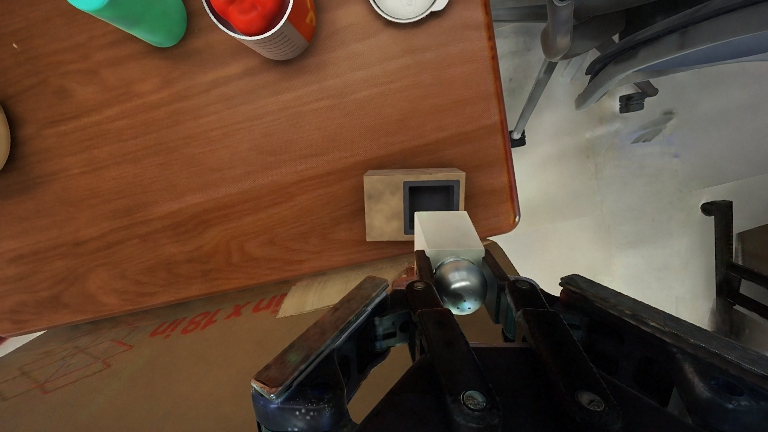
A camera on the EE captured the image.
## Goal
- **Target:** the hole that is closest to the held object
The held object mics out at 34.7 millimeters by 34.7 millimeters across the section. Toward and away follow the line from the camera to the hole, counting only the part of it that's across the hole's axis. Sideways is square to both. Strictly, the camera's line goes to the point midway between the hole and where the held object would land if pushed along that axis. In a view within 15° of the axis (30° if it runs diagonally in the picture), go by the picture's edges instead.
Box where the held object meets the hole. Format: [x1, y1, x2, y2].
[370, 150, 560, 340]
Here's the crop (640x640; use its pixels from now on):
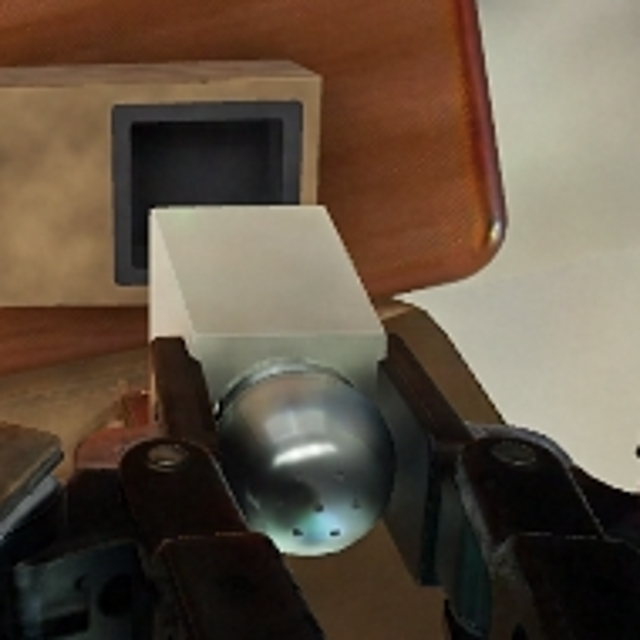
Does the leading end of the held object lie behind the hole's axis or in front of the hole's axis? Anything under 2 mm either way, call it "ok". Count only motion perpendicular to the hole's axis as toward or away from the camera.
Behind
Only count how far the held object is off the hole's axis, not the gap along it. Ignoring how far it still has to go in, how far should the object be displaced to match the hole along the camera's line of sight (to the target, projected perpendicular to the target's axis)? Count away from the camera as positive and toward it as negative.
-11.5 mm
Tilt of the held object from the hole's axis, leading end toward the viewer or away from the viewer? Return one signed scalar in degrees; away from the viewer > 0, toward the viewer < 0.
-4
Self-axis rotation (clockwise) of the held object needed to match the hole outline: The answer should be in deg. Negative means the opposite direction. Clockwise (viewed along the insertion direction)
0
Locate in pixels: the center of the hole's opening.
(206, 195)
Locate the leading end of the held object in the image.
(235, 286)
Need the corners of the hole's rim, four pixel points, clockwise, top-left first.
(129, 122), (284, 118), (280, 266), (131, 268)
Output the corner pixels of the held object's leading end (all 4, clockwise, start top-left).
(149, 206), (325, 203), (316, 362), (149, 364)
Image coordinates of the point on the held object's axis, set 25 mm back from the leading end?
(253, 336)
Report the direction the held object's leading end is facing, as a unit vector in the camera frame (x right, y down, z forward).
[0.04, -0.30, 0.95]
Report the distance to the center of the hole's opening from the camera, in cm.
24.4 cm
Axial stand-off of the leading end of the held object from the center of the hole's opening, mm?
Unclear from nearly end-on: roughly 20 to 45 mm. A side view would settle it.
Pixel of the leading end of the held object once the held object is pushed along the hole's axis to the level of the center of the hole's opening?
(216, 242)
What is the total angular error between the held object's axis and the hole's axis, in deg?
4
